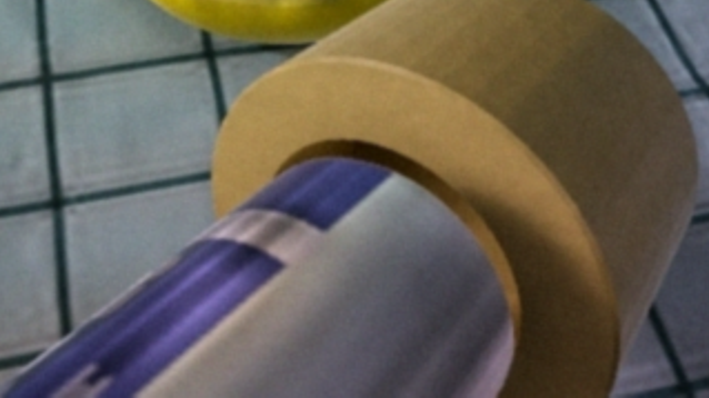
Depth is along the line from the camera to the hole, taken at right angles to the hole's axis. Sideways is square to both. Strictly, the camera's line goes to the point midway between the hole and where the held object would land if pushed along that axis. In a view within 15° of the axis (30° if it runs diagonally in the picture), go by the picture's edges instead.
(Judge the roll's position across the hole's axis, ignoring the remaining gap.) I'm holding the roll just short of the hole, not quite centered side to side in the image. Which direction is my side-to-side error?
Rightward.
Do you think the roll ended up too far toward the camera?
Yes
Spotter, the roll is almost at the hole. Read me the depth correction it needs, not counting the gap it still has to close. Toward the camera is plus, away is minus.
-9.2 mm
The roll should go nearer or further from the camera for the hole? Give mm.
Further, 9.2 mm.
